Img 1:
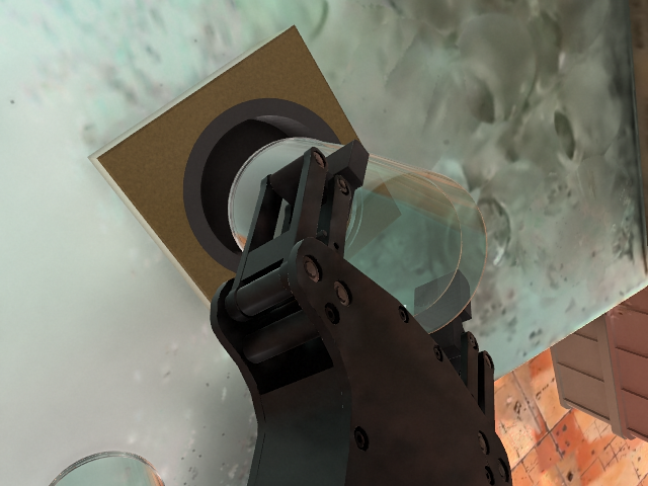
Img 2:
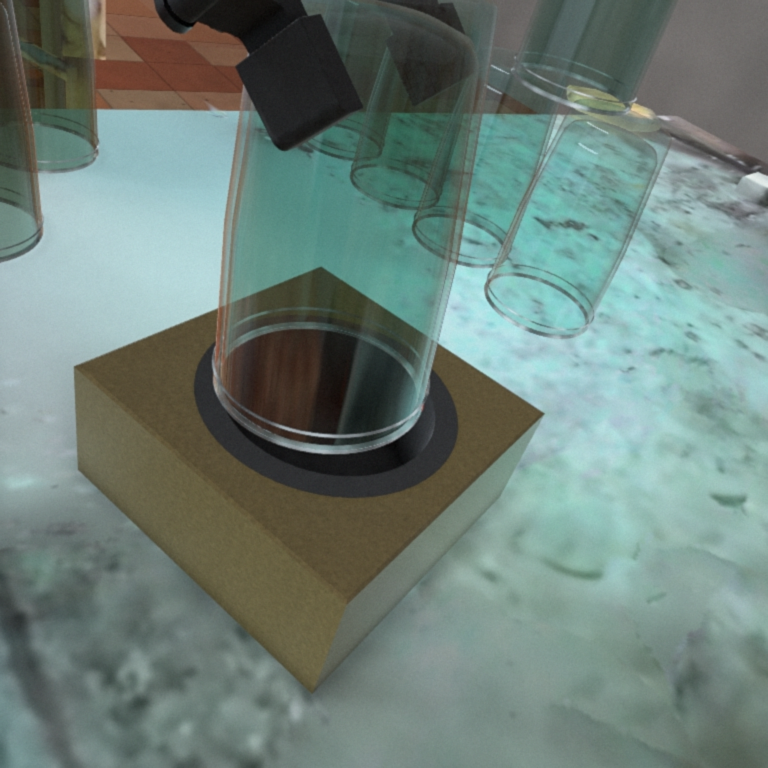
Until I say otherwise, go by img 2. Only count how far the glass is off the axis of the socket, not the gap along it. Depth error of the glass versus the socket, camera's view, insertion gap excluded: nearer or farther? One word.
nearer
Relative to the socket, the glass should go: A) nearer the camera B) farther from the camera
B
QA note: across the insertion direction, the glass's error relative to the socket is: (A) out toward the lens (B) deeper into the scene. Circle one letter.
A
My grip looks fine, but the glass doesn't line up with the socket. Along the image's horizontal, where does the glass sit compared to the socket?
To the left of it.
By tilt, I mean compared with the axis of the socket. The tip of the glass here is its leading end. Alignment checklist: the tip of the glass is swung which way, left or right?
right
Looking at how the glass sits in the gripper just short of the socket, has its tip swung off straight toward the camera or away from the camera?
Its tip has swung 3° toward the camera.
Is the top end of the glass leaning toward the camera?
No
